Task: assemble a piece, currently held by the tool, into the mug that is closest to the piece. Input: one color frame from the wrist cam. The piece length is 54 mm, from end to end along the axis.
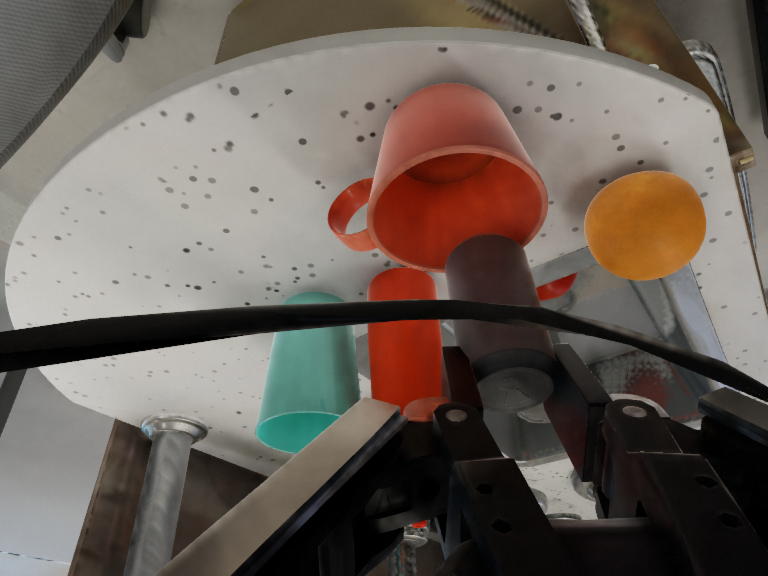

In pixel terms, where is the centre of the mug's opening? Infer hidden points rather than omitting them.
(456, 218)
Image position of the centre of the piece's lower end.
(483, 258)
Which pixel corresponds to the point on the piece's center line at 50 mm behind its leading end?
(509, 378)
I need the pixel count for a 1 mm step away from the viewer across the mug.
2.1
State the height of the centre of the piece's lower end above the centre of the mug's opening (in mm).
3.3 mm
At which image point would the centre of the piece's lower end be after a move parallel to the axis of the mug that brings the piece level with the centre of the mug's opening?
(482, 250)
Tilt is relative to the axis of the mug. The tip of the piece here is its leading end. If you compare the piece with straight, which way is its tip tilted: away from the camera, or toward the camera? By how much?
Away from the camera, 7 degrees
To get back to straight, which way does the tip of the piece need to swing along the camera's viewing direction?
Toward the camera
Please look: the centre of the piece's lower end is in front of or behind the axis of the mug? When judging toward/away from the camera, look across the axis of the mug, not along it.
Behind
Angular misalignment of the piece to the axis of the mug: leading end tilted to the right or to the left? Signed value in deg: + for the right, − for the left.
-1
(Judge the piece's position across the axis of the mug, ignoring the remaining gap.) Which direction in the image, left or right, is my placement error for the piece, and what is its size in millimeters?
Right, 6.8 mm
